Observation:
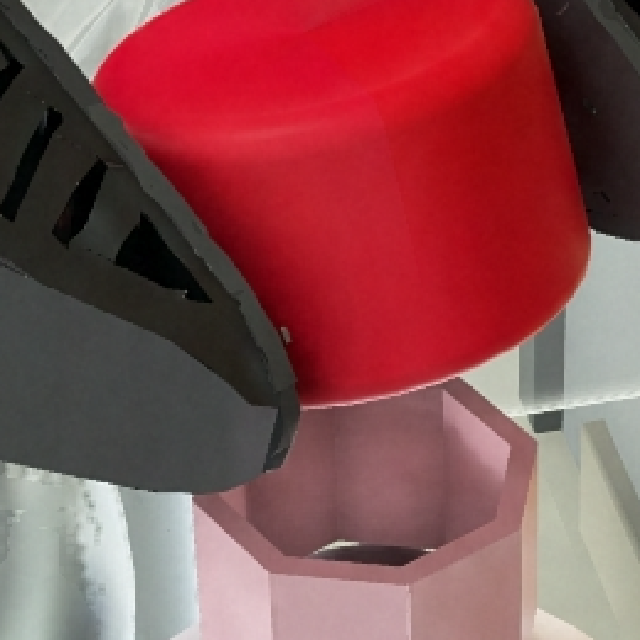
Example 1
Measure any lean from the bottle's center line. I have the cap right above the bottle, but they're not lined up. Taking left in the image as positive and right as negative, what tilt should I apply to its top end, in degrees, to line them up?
-9.7°
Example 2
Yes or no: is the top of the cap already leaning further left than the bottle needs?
yes
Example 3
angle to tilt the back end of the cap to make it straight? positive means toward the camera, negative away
+12.3°
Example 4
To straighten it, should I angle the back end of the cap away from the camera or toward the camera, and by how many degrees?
Toward the camera, 12.3 degrees
